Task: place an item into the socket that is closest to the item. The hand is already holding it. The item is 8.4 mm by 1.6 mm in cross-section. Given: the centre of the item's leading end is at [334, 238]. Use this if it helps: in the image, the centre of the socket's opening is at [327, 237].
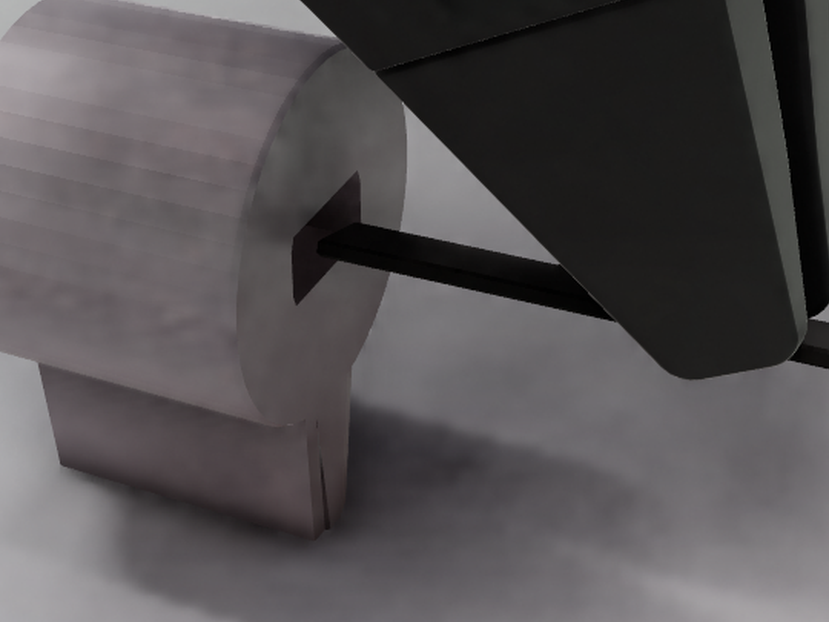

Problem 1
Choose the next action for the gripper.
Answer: Turn the item 17.5° anticlockwise, as seen from its tail end. Then slide it straight in.

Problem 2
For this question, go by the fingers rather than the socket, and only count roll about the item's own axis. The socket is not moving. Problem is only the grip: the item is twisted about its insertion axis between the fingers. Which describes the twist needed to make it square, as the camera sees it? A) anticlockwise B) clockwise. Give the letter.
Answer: A

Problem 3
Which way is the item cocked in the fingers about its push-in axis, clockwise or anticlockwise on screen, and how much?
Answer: clockwise, 6.5°
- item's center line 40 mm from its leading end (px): [781, 335]
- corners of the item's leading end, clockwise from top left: [316, 239], [354, 220], [352, 237], [314, 256]
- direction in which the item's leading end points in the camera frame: [-0.87, -0.21, 0.45]
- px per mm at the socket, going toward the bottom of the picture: 11.1

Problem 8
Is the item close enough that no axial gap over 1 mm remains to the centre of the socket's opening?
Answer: yes
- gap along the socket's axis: 0.8 mm
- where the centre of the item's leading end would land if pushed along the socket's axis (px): [326, 236]
